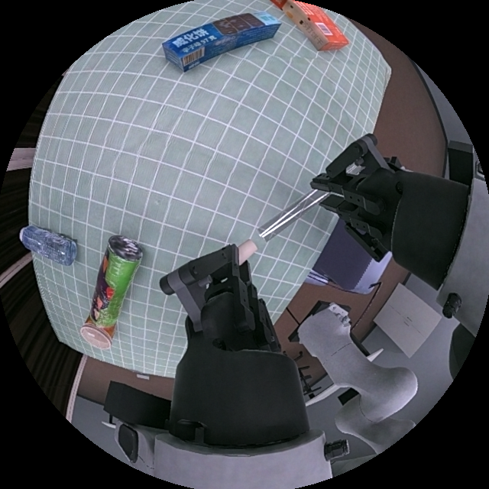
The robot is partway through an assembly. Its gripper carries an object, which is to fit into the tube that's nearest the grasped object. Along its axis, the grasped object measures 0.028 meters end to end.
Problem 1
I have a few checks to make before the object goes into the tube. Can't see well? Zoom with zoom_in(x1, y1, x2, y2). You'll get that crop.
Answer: zoom_in(210, 200, 310, 300)
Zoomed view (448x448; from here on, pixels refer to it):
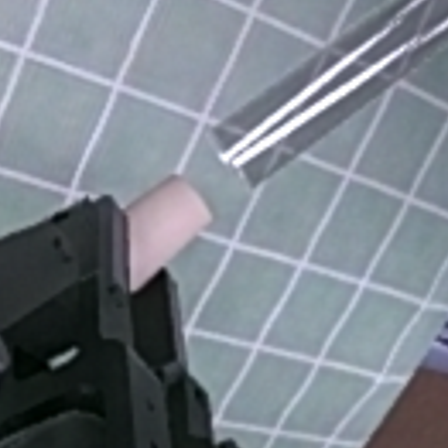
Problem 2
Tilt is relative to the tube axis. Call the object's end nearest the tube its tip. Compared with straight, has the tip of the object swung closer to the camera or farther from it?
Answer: farther
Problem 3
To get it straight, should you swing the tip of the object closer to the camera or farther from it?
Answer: closer
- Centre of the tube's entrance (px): (226, 162)
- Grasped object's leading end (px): (194, 195)
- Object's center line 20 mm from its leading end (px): (133, 244)
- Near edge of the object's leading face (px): (198, 193)
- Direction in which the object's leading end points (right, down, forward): [0.78, -0.62, 0.10]
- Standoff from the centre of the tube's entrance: 11.7 mm
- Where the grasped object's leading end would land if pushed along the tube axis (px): (231, 168)
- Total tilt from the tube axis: 7 degrees
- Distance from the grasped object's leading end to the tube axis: 1.9 mm
